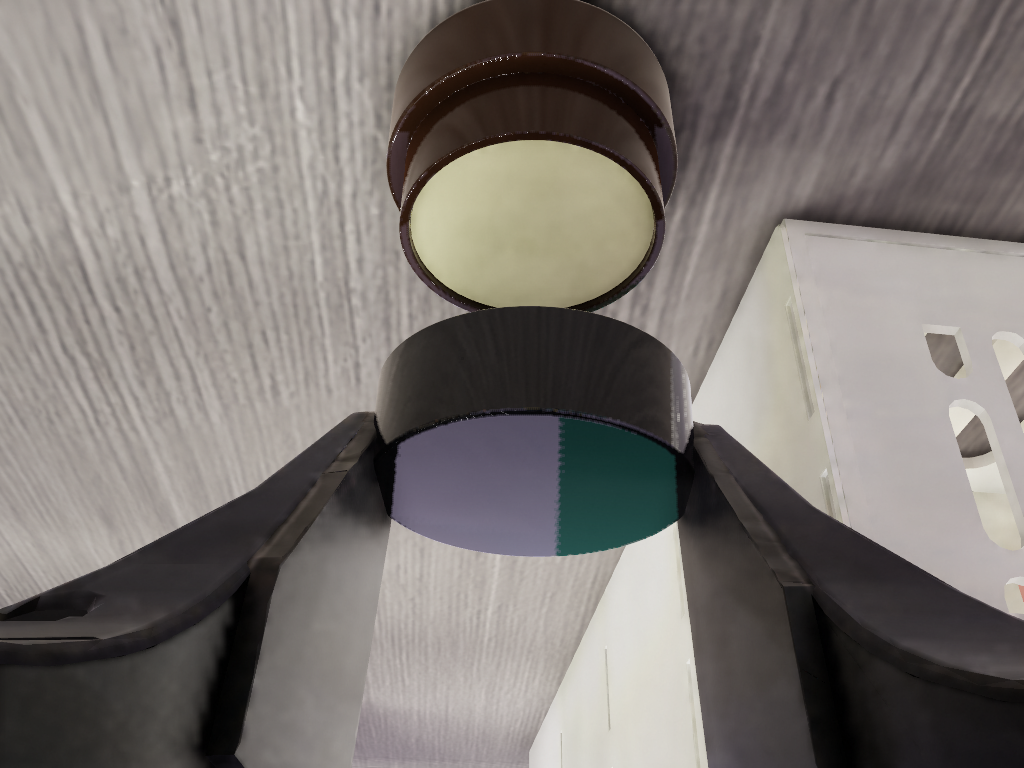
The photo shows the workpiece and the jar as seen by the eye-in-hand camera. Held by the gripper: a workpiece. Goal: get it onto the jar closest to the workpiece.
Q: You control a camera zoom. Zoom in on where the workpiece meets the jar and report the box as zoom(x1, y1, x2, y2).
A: zoom(230, 70, 860, 700)
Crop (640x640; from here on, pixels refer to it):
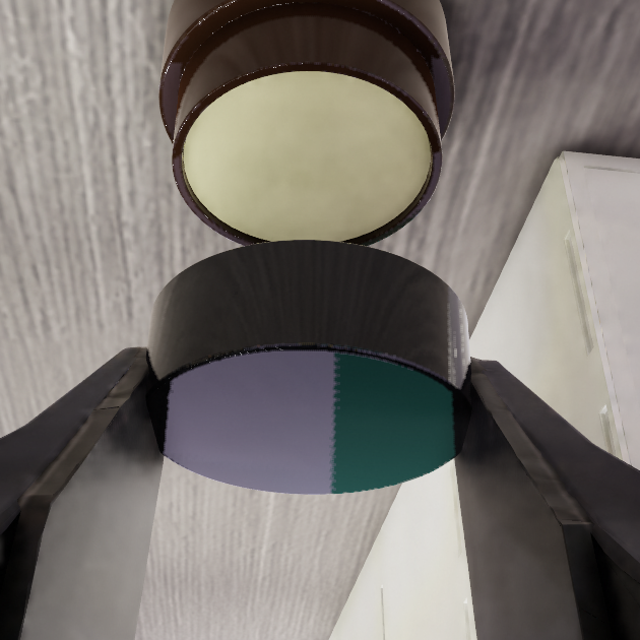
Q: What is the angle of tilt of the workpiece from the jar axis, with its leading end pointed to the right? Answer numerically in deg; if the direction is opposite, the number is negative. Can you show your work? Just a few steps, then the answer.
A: Leading end at (308, 332)
10 mm back along its center line: (307, 394)
If it were straight, that would be at (308, 391)
The difference has a component of 1.8 px to the left
At about 7.27 px/mm, that's 1.8 / 7.27 = 0.2 mm
Its tail end leans asin(0.2 / 10) = 1° that way, so its leading end points to the right
Answer: 1
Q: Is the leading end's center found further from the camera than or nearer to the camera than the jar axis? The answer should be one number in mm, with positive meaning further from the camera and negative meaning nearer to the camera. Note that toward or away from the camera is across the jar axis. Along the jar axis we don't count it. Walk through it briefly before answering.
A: Leading end at (308, 332), jar at (306, 170)
Gap along the axis ≈ 22.1 mm
Pushed straight on, it lands at (307, 217)
Its miss has a component of 47.0 px further from the camera
Scale that way ≈ 4.57 px/mm
Offset = 47.0 / 4.57 = 10.3 mm
Answer: 10.3
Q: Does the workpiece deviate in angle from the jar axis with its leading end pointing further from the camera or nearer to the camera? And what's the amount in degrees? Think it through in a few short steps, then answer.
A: Leading end at (308, 332)
10 mm back along its center line: (307, 394)
If it were straight, that would be at (308, 391)
The difference has a component of 3.3 px further from the camera
At about 3.93 px/mm, that's 3.3 / 3.93 = 0.8 mm
Its tail end leans asin(0.8 / 10) = 5° that way, so its leading end points nearer to the camera
Answer: 5 degrees nearer
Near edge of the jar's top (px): (306, 61)
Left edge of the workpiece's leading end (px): (152, 329)
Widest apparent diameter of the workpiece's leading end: 317 px
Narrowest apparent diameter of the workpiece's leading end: 164 px
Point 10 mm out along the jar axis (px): (307, 221)
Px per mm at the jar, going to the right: 6.8
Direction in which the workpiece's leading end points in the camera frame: [0.03, -0.85, 0.53]
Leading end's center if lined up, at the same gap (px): (307, 287)
